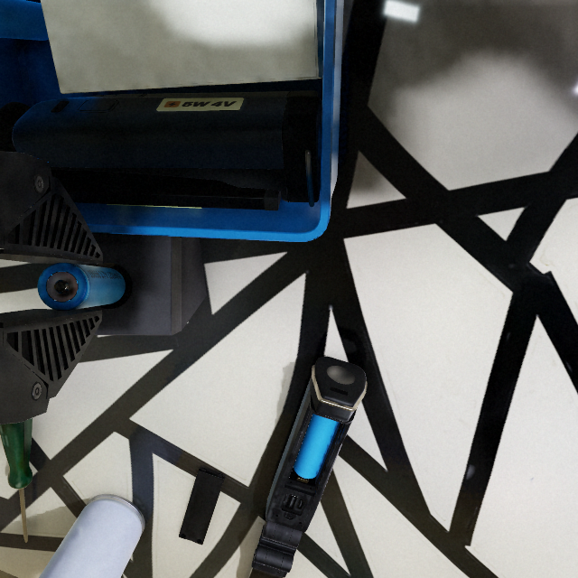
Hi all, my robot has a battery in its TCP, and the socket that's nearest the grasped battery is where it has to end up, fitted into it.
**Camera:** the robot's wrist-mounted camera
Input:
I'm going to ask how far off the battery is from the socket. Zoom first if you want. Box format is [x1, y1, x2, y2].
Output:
[30, 230, 160, 360]
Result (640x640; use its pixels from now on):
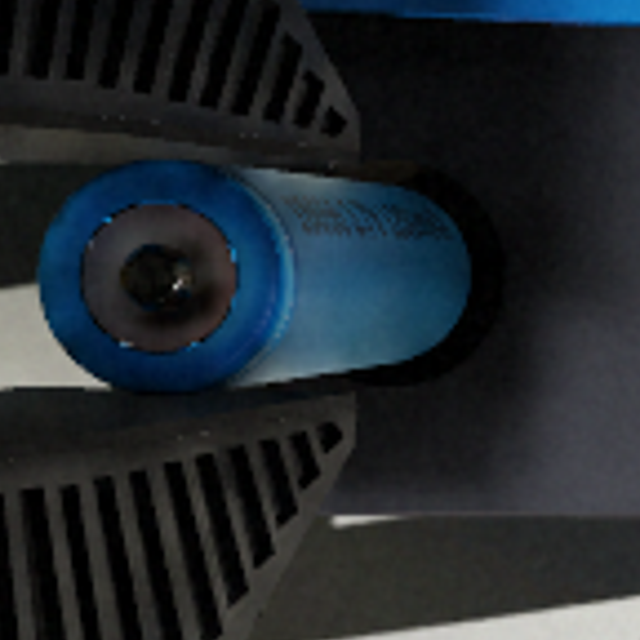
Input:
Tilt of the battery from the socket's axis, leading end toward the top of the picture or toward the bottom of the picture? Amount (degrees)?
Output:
0°
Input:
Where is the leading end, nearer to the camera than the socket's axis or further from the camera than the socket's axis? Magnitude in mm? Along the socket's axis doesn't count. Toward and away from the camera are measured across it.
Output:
Nearer, 0.4 mm
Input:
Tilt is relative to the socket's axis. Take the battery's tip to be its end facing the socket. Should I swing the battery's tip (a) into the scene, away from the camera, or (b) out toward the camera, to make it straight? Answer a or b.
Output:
b
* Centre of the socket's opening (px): (390, 273)
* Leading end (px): (380, 274)
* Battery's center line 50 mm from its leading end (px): (227, 276)
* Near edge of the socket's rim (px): (505, 273)
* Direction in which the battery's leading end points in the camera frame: [-0.10, -0.01, 0.99]
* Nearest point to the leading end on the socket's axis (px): (376, 273)
